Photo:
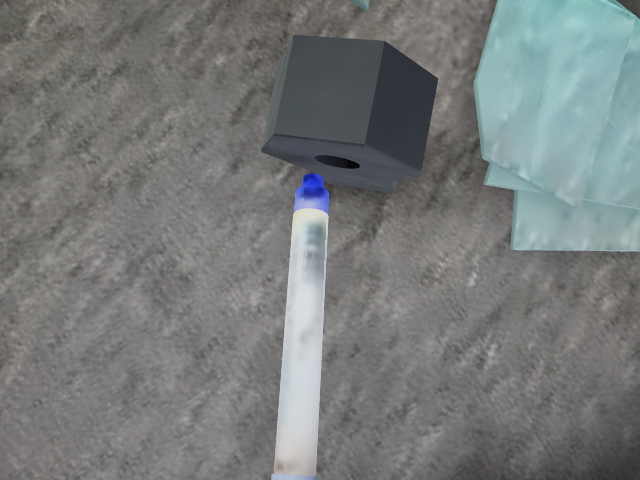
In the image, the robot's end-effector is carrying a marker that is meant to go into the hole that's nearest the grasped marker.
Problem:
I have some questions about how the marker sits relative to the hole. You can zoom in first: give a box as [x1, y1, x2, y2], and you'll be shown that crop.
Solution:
[210, 80, 390, 260]
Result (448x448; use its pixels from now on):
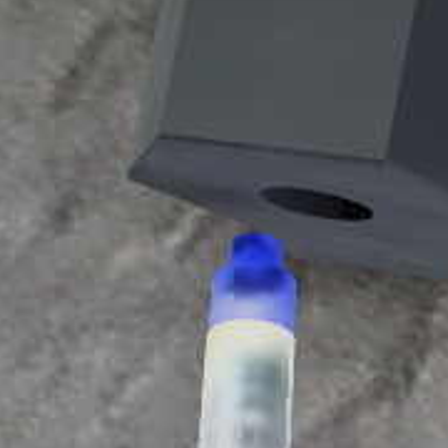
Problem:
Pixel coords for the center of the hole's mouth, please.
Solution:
(316, 204)
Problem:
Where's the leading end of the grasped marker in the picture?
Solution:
(256, 245)
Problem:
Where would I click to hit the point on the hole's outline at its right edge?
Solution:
(374, 216)
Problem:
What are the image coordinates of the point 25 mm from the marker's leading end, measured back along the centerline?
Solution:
(245, 426)
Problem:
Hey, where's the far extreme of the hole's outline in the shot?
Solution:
(313, 216)
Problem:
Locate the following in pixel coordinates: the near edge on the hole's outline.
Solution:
(320, 191)
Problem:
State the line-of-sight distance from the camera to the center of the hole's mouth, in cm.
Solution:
17.6 cm
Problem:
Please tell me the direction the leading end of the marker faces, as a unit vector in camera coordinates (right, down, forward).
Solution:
[0.05, -0.92, 0.38]
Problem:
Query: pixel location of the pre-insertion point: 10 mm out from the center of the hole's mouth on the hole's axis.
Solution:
(301, 281)
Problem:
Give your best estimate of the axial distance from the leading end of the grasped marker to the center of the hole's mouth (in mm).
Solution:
6.1 mm
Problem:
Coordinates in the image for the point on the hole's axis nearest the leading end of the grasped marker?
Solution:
(307, 251)
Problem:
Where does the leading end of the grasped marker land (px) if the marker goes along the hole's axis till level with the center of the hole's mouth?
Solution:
(265, 199)
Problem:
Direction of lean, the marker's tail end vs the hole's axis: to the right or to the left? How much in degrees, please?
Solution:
Right, 7 degrees
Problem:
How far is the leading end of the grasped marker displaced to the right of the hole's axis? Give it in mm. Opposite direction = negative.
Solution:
-6.5
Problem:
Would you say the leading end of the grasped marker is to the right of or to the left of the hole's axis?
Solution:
Left
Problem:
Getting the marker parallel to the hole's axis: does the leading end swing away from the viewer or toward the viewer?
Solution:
Toward
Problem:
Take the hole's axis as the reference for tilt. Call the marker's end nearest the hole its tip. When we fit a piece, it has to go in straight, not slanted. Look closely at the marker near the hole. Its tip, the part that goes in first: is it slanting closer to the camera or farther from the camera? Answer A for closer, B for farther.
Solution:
B
